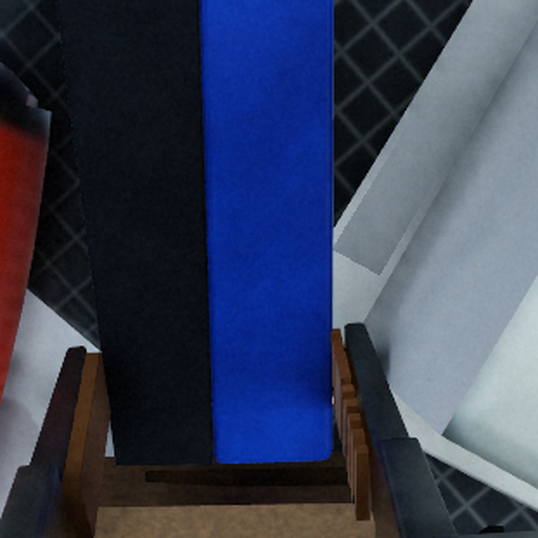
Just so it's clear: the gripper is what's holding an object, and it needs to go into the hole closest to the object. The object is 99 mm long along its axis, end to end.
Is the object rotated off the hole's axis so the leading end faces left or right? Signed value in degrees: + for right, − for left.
0.5
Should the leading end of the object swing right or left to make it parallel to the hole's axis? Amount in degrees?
Left, 0.5 deg
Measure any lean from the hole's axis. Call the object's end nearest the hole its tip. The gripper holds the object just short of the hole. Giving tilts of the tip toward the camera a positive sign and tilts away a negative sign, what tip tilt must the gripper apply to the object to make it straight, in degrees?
-5.4°
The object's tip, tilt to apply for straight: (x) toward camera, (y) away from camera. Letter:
y
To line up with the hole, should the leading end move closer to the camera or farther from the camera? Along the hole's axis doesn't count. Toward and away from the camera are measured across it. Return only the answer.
Farther
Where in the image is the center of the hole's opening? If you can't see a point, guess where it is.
(250, 477)
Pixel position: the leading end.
(221, 462)
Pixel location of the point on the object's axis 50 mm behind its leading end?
(211, 237)
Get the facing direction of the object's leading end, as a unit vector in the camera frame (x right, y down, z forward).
[0.06, 0.92, 0.40]
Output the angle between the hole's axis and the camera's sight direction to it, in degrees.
52.2 deg
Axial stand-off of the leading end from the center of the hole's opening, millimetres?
7.5 mm
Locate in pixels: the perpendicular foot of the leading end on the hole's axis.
(250, 449)
